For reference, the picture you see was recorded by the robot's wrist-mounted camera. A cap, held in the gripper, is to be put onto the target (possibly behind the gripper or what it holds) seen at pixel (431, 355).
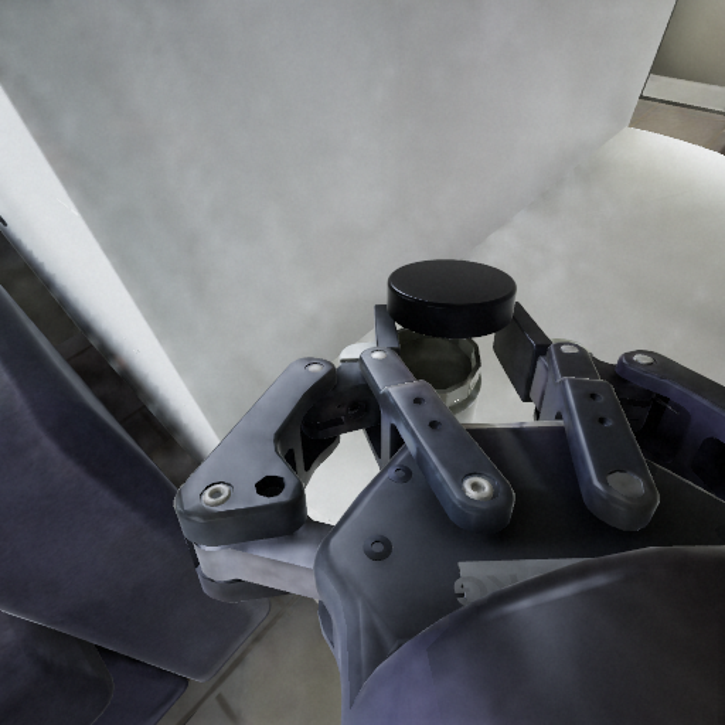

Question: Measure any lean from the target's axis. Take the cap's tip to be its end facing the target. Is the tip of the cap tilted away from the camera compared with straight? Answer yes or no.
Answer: no
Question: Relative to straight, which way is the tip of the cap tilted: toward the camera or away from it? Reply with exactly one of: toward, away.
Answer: toward
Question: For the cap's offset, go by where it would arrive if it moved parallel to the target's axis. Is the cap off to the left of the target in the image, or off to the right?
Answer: It's off to the right.
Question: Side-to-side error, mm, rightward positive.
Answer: 4.7 mm
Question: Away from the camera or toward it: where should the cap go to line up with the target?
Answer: Toward it
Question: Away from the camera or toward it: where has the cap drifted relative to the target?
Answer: Away from it
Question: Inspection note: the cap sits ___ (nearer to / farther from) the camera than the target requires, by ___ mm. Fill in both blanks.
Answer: Farther from, 4.2 mm
